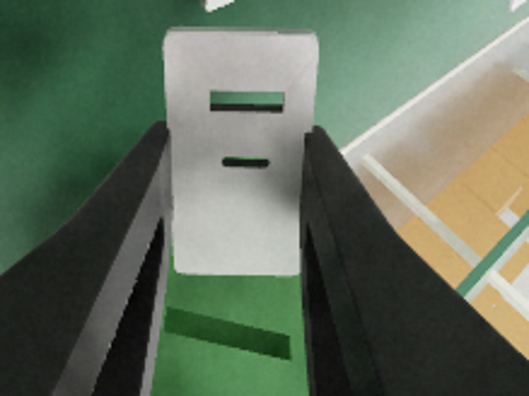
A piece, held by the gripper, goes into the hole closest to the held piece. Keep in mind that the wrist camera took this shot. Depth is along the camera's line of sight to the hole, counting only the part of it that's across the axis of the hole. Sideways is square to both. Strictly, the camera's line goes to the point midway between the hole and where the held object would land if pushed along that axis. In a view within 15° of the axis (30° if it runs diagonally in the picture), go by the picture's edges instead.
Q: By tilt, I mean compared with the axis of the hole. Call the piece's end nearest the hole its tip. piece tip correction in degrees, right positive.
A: -17.9
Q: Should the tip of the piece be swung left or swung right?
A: It should be swung left.
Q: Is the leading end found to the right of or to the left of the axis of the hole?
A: left
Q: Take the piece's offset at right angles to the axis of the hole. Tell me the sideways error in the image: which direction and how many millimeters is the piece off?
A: Left, 4 mm
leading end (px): [237, 270]
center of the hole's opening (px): [228, 333]
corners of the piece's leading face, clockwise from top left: [175, 263], [299, 266], [300, 276], [174, 273]
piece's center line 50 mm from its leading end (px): [241, 35]
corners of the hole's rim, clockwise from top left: [166, 306], [290, 335], [291, 361], [163, 331]
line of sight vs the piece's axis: 38.9°
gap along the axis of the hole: 18 mm
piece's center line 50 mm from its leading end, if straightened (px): [351, 57]
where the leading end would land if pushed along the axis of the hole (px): [206, 327]
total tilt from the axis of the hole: 19.0°
